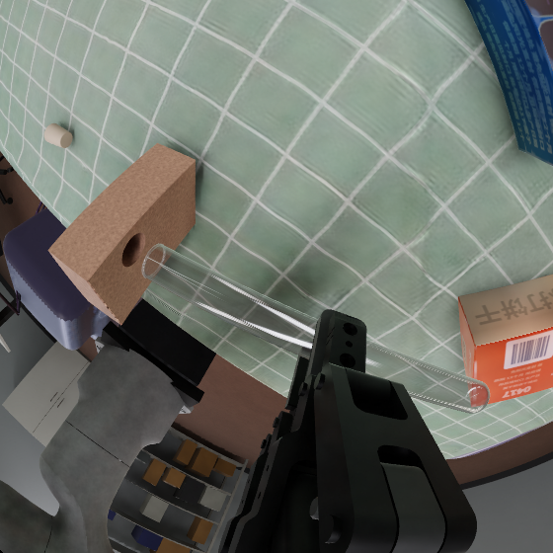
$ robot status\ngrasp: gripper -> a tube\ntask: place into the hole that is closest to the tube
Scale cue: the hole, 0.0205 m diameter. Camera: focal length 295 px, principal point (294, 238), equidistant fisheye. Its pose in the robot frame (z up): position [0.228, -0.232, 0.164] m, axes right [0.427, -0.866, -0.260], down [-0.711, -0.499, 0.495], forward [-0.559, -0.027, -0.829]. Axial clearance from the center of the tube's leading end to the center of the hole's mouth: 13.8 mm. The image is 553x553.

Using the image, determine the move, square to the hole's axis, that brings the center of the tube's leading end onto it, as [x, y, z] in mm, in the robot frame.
[-1.5, -0.1, -0.6]

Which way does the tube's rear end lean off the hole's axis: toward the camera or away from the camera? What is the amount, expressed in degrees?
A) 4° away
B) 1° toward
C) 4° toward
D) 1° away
C

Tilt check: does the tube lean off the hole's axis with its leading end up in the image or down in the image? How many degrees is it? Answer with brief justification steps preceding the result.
Leading end at (153, 260)
50 mm back along its center line: (237, 304)
If it were straight, that would be at (237, 306)
The difference has a component of 1.8 px up in the image
At about 2.05 px/mm, that's 1.8 / 2.05 = 0.9 mm
Its rear end leans asin(0.9 / 50) = 1° that way, so its leading end points down in the image
=> down, 1°

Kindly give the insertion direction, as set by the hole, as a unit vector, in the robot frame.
[-0.09, 1.00, 0.00]

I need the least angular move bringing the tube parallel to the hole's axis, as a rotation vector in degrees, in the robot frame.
[2, 0, -4]

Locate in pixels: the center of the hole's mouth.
(134, 250)

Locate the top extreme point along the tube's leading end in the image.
(162, 243)

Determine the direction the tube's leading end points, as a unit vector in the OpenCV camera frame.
[-0.91, -0.40, 0.08]

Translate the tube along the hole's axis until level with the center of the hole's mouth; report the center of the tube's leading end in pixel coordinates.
(133, 248)
